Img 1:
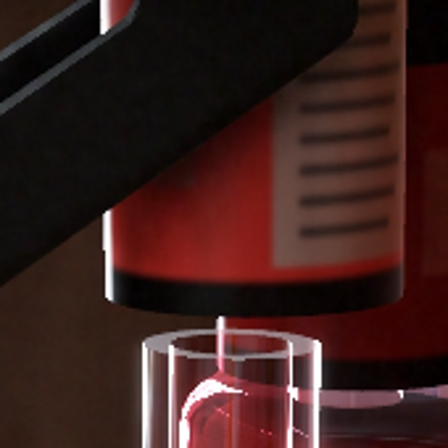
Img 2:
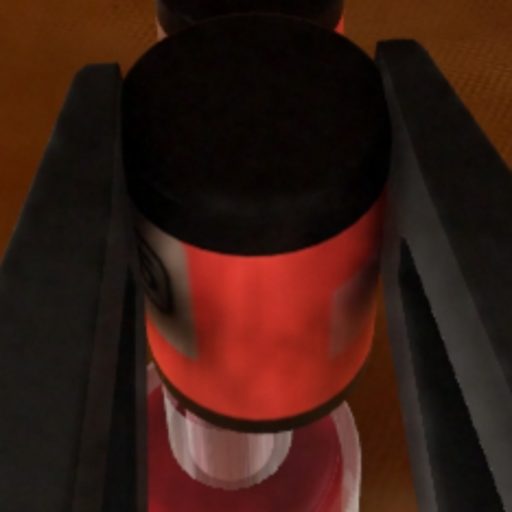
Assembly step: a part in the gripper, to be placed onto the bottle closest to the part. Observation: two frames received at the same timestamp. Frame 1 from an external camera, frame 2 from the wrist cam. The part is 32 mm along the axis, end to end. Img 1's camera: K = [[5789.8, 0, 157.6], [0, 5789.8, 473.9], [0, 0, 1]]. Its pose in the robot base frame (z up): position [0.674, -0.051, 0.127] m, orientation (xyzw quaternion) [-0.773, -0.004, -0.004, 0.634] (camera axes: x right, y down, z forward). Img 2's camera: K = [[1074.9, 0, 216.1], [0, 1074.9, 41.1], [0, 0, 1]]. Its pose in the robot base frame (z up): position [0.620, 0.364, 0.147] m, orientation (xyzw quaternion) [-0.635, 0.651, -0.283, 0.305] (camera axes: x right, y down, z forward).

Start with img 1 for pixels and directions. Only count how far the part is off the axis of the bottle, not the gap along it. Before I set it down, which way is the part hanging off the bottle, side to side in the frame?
Right
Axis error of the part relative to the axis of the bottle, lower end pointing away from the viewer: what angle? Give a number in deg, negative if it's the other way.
-1
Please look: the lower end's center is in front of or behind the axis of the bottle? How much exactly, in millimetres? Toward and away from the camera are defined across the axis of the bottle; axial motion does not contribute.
3.4 mm in front
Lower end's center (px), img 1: [254, 294]
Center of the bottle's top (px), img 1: [231, 344]
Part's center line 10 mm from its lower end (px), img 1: [254, 157]
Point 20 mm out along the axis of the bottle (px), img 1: [235, 72]
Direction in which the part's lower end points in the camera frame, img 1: [0.01, 0.98, 0.19]
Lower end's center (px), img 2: [260, 329]
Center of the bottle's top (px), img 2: [227, 369]
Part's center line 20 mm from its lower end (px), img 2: [255, 196]
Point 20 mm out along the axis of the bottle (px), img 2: [219, 241]
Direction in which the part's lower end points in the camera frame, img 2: [0.05, 0.74, 0.67]
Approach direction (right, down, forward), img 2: [0.04, 0.76, 0.65]
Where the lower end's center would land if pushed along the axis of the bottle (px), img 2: [260, 354]
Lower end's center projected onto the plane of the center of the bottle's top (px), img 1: [253, 352]
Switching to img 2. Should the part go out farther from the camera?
No
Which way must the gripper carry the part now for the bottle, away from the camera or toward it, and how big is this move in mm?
Toward the camera, 1.5 mm.
